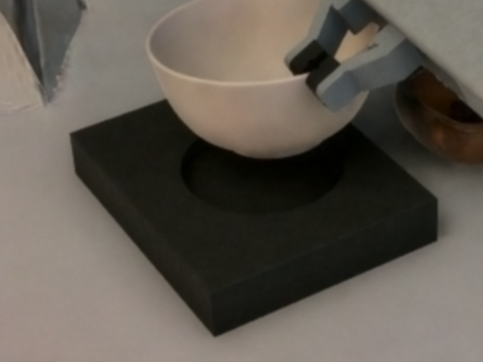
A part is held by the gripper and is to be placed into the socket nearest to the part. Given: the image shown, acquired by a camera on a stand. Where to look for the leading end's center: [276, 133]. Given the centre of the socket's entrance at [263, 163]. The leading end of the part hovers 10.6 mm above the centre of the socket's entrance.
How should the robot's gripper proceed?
Swing the part's upper end 2.9° right and 7.2° towards the camera, pivoting on its leading end. Shift the part 7.9 mm left and 10.8 mm towards the camera. Then push it straight in.
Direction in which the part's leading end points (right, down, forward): [0.08, 0.88, 0.46]
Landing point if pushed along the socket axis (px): [277, 150]
